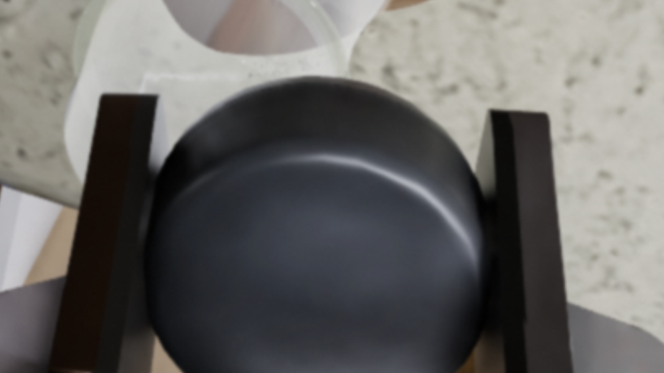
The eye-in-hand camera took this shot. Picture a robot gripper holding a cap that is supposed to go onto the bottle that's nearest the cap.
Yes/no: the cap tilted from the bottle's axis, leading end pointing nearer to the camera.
No
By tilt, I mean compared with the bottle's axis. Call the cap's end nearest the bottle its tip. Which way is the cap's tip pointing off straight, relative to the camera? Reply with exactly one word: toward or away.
away
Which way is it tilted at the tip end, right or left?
left
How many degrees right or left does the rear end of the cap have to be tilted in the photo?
3.9° left.
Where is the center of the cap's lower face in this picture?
(317, 220)
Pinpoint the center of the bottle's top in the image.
(181, 149)
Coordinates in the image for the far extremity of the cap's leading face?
(276, 349)
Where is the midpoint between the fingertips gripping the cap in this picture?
(319, 140)
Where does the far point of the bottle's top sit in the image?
(157, 242)
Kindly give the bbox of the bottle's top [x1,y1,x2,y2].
[62, 43, 304, 246]
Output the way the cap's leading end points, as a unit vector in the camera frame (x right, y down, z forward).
[0.07, -0.39, 0.92]
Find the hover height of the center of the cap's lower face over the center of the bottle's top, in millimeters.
5 mm
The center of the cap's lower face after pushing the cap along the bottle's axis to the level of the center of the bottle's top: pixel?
(322, 195)
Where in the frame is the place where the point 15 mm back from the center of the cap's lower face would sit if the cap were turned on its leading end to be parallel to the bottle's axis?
(300, 304)
